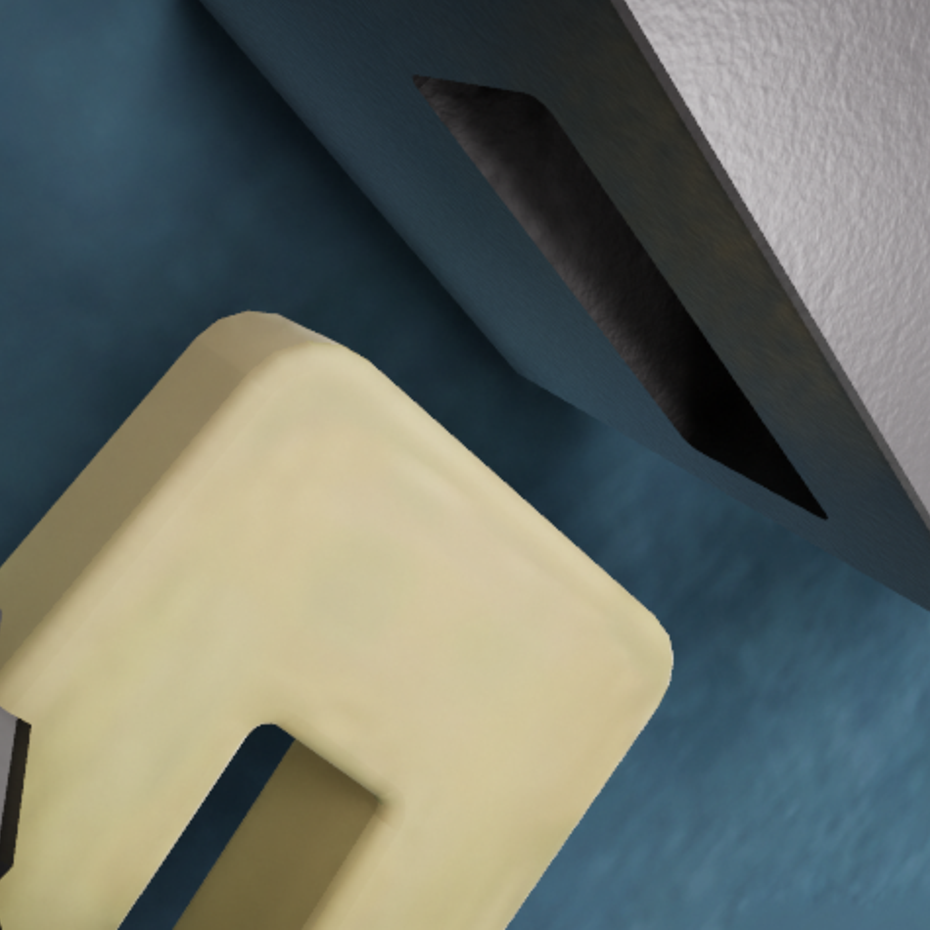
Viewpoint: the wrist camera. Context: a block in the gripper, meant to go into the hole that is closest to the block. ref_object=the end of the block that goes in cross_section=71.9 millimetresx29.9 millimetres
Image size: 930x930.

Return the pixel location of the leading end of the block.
[479, 473]

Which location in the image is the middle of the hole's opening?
[632, 312]

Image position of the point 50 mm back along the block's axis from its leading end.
[219, 799]

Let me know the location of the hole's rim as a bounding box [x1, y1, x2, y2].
[405, 73, 833, 525]

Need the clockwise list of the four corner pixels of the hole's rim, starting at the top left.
[405, 73], [539, 95], [833, 525], [689, 446]

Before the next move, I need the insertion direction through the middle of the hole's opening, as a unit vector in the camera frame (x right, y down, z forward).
[0.67, -0.71, 0.18]

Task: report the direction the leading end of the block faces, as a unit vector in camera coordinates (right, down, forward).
[0.61, -0.76, 0.20]

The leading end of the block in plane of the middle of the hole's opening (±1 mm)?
no

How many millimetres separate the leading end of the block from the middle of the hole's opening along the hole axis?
26.7 mm

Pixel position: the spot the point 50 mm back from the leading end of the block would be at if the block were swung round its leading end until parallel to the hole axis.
[195, 777]

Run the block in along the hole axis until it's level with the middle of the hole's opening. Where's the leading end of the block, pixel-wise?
[617, 327]

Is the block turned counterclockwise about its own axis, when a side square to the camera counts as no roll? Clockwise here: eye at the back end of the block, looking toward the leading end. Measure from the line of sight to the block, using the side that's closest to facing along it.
no

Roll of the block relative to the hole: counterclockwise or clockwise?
counterclockwise

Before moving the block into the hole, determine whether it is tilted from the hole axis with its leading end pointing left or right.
left

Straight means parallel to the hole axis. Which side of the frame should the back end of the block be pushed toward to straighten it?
Left

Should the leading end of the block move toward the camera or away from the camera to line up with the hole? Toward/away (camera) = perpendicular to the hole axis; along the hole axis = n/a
toward

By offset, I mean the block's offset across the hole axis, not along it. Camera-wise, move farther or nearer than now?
Nearer

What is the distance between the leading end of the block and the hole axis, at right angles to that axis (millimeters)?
10.4 mm
